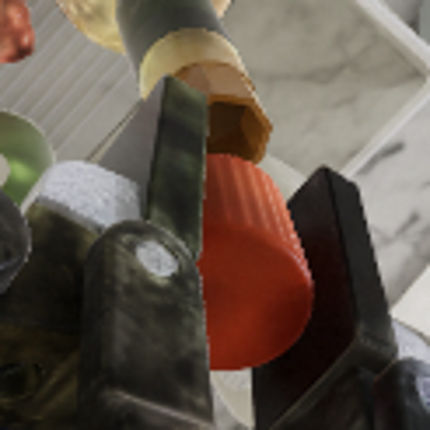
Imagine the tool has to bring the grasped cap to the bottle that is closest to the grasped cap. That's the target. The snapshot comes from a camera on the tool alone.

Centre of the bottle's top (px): (220, 139)
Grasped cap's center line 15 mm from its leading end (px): (218, 285)
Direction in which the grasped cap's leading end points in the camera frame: [-0.12, -0.42, 0.90]
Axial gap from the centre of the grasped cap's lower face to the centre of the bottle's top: 25 mm
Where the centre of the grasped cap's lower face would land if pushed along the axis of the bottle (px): (180, 133)
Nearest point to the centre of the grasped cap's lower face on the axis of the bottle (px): (257, 225)
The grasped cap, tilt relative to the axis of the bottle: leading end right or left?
Right
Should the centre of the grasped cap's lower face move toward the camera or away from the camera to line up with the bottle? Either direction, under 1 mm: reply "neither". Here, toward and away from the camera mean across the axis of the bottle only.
Away
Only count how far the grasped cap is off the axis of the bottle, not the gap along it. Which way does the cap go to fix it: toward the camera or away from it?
Away from the camera, 4 mm.
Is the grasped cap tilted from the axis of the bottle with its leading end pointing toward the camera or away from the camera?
Away
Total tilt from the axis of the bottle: 9°
